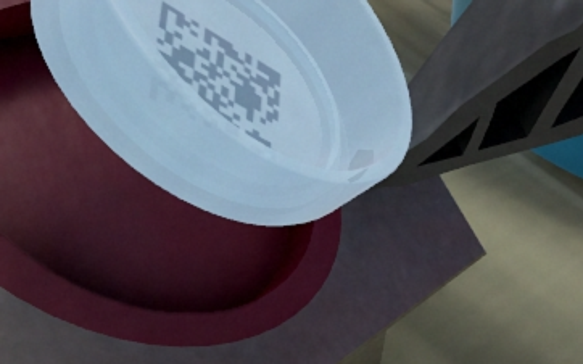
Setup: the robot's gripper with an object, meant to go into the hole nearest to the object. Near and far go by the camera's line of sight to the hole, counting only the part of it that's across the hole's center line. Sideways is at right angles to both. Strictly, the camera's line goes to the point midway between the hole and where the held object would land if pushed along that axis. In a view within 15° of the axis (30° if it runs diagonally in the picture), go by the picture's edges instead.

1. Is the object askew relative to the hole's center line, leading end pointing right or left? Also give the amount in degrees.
1° left
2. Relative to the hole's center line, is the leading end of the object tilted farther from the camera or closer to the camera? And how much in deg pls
8° closer
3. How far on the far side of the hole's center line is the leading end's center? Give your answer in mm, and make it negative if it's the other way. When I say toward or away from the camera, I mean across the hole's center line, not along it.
+4.7
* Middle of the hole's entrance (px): (162, 161)
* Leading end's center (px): (217, 90)
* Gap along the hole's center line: 11.0 mm
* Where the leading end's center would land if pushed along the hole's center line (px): (178, 131)
